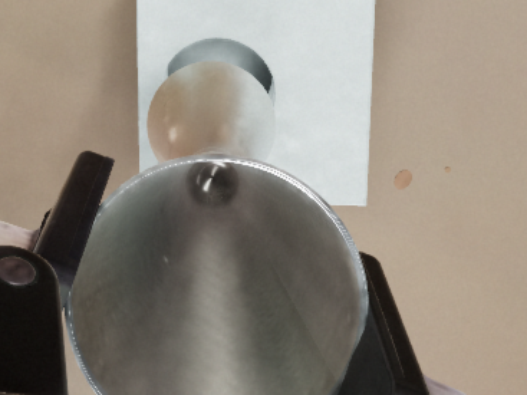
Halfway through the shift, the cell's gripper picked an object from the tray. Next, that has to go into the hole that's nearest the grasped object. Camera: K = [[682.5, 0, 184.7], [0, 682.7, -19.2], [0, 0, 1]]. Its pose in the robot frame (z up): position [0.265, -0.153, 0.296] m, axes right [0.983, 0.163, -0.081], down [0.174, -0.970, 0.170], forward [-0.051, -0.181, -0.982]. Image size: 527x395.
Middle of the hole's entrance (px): [217, 93]
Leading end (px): [211, 124]
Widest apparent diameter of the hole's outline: 115 px
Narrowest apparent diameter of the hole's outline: 109 px
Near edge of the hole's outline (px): [223, 38]
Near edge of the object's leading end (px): [217, 60]
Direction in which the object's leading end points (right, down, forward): [0.03, -0.03, 1.00]
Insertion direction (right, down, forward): [0.08, -0.17, 0.98]
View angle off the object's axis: 14 deg
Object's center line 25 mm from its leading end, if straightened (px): [207, 157]
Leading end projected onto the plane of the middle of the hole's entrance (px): [215, 89]
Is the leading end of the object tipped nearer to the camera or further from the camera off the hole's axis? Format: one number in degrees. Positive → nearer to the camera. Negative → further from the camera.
-8
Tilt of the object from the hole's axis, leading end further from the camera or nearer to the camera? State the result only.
Further
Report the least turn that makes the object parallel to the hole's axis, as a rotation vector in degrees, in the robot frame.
[8, -1, 0]
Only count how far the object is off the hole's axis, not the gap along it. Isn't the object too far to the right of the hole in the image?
No
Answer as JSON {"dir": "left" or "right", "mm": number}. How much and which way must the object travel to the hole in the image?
{"dir": "right", "mm": 1}
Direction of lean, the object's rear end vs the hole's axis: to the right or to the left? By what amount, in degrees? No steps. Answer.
Right, 2 deg
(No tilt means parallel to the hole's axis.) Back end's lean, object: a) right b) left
a
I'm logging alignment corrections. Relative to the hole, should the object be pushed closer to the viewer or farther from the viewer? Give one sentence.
It should be pushed farther from the viewer.
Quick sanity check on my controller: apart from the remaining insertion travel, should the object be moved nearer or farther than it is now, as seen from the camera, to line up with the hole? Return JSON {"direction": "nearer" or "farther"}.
{"direction": "farther"}
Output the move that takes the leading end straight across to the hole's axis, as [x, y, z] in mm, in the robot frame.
[1.1, -1.4, 0.0]
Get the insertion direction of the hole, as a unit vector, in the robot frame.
[0.00, 0.00, -1.00]
